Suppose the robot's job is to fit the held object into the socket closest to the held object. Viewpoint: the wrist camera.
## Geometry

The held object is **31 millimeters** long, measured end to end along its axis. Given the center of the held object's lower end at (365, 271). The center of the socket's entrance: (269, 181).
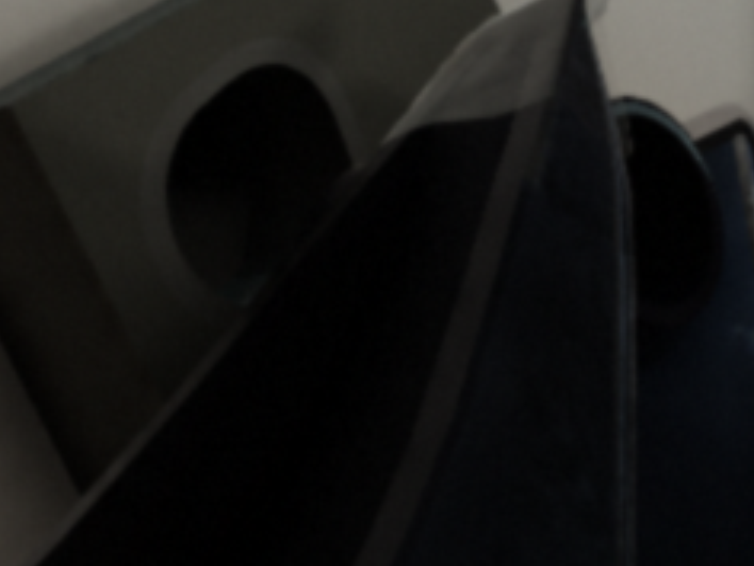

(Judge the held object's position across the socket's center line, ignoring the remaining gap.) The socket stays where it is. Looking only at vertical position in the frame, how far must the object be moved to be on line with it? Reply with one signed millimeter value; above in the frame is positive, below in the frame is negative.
+8 mm

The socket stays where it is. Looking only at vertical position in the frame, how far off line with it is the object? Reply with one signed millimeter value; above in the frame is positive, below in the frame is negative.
-8 mm

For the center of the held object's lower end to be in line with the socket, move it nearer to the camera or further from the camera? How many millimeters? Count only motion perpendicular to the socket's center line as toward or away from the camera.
Nearer, 4 mm

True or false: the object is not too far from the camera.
False

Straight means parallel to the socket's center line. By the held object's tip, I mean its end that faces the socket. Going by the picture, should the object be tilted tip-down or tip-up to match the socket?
tip-up

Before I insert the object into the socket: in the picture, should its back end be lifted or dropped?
Dropped

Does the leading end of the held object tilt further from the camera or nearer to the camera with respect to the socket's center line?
Nearer

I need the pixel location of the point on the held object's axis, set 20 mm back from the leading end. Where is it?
(539, 225)

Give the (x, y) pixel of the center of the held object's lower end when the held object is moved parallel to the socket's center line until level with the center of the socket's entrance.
(317, 275)
